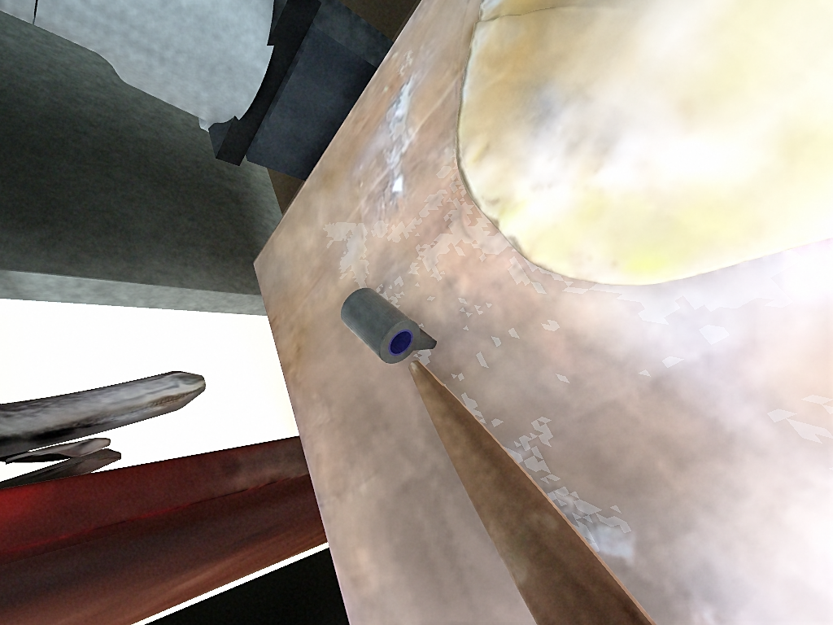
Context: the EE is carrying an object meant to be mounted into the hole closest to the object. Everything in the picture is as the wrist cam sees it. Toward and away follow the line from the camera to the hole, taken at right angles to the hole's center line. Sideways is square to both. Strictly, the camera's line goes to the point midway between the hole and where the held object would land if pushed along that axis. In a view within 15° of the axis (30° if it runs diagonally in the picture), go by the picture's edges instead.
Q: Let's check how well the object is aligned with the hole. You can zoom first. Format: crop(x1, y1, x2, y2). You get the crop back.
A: crop(360, 320, 480, 440)
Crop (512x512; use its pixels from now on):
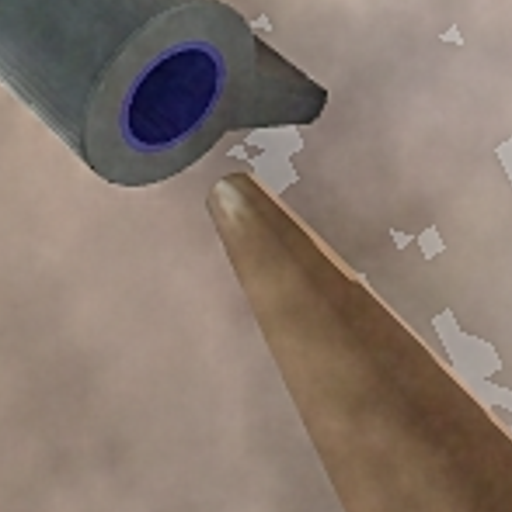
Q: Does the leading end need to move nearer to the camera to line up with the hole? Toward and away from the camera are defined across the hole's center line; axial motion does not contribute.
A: yes
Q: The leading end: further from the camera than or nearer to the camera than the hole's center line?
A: further
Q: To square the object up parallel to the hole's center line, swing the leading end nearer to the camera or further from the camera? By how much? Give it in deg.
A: nearer, 5°
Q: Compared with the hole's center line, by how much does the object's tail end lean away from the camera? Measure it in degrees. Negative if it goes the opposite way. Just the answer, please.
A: -5
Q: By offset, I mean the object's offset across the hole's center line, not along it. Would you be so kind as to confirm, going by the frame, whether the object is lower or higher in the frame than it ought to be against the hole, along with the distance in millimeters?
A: Lower, 3.5 mm
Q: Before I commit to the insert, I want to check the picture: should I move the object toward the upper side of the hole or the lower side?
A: Move it toward the upper side in the picture.
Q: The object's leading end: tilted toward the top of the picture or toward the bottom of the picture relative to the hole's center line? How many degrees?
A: up, 11°
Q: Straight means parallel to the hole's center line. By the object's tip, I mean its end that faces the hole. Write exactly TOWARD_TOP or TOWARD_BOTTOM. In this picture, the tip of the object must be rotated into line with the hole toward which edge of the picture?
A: TOWARD_BOTTOM
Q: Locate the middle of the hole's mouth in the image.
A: (173, 97)
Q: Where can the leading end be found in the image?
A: (228, 187)
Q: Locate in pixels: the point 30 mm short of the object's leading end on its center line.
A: (367, 387)
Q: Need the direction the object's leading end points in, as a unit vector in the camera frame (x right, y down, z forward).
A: [-0.45, -0.55, 0.70]
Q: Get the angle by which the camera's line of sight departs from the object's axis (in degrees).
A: 51°
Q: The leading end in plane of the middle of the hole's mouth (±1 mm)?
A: no
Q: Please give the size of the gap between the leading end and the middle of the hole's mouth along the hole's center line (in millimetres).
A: 12.1 mm
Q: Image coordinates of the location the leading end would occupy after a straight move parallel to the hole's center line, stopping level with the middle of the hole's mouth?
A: (161, 129)
